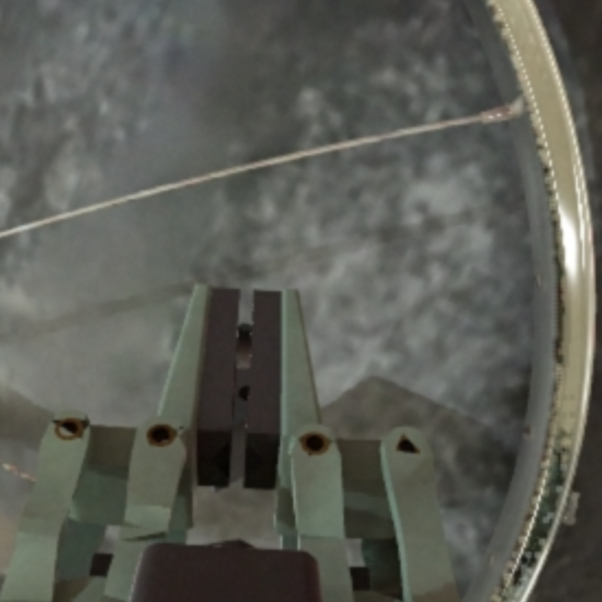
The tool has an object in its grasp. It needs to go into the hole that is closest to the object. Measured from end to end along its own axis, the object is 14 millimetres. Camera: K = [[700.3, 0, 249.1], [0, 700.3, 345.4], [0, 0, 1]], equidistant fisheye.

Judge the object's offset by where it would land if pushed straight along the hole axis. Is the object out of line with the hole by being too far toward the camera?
Yes
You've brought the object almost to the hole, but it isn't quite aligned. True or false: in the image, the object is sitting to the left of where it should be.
True
